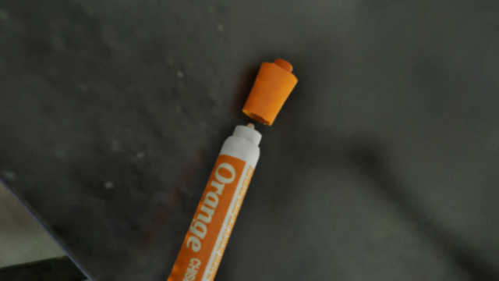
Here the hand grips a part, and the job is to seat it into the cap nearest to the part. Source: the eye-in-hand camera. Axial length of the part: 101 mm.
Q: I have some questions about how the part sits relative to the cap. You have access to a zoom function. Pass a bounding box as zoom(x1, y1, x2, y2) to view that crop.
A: zoom(180, 80, 320, 220)
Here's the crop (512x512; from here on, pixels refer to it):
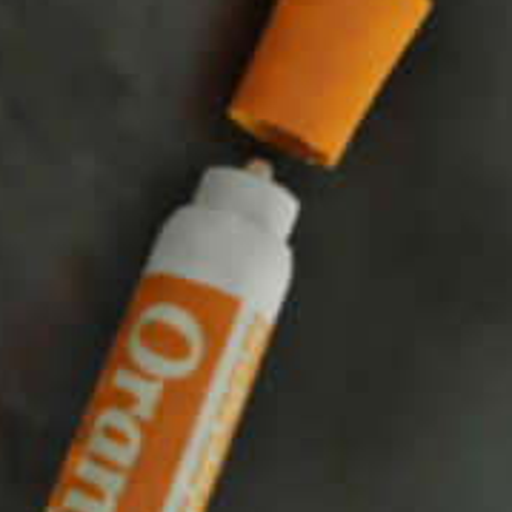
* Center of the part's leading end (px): (262,161)
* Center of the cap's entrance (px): (281,138)
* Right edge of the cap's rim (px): (329,163)
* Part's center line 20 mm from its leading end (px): (205,306)
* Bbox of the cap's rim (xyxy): [233, 112, 329, 163]
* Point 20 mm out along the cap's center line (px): (208,280)
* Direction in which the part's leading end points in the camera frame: [0.34, -0.89, 0.31]
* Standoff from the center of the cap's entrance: 3.8 mm
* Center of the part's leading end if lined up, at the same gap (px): (267,165)
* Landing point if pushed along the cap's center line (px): (276,135)
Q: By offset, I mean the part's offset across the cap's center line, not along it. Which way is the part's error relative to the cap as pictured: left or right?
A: Left
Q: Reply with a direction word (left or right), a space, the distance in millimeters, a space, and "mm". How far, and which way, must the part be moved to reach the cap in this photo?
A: right 0.7 mm
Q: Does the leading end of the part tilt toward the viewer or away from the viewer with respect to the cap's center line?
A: Away
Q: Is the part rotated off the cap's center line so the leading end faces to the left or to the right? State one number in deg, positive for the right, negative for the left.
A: -5.5
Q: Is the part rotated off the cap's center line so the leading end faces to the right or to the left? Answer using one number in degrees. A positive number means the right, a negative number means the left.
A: -5.5
